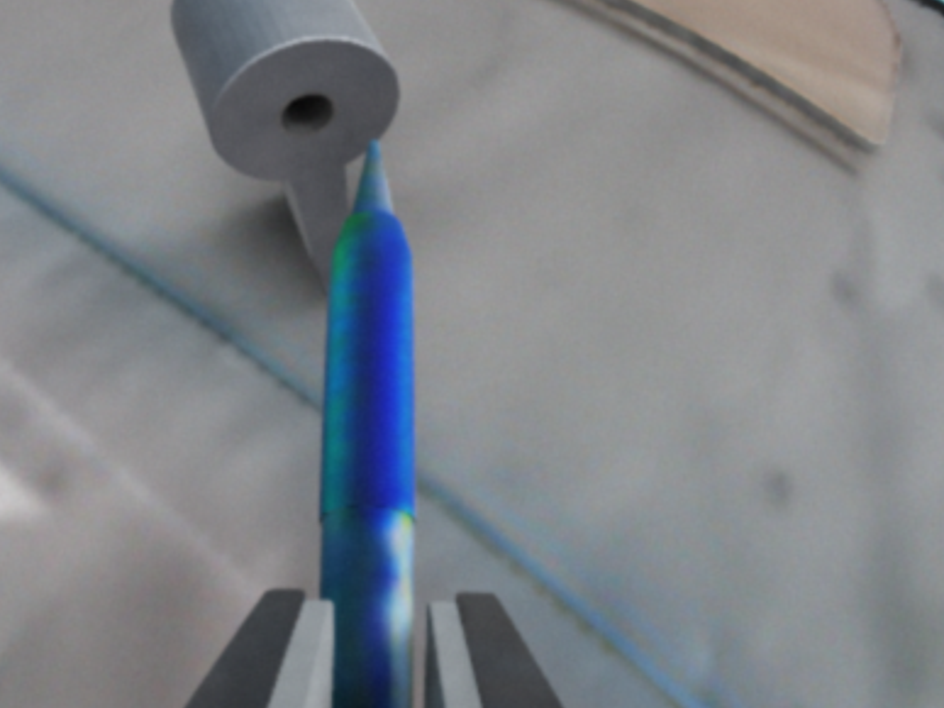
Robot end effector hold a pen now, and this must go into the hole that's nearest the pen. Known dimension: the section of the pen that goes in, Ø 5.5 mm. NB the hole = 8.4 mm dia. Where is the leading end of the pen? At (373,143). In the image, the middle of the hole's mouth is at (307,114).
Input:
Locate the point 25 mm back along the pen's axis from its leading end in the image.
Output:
(371,265)
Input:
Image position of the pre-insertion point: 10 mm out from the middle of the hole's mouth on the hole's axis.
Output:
(325,153)
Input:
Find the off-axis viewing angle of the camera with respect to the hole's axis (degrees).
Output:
43
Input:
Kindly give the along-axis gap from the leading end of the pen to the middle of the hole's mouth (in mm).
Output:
8.3
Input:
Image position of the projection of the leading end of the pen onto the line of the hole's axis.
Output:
(322,146)
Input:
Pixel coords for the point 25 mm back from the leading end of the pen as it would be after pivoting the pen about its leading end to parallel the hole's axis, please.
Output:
(431,258)
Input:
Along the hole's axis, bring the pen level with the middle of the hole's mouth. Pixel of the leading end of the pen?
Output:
(357,111)
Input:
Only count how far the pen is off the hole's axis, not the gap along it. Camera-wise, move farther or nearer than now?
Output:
Nearer
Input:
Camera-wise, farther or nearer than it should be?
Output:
Farther
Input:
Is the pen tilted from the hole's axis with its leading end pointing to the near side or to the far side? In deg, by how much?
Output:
5° to the far side
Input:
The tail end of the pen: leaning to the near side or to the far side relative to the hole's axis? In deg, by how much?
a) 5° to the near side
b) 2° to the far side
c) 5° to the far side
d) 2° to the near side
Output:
a
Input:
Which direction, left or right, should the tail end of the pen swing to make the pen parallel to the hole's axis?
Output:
right
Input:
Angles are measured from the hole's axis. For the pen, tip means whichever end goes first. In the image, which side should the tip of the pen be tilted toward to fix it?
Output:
Left
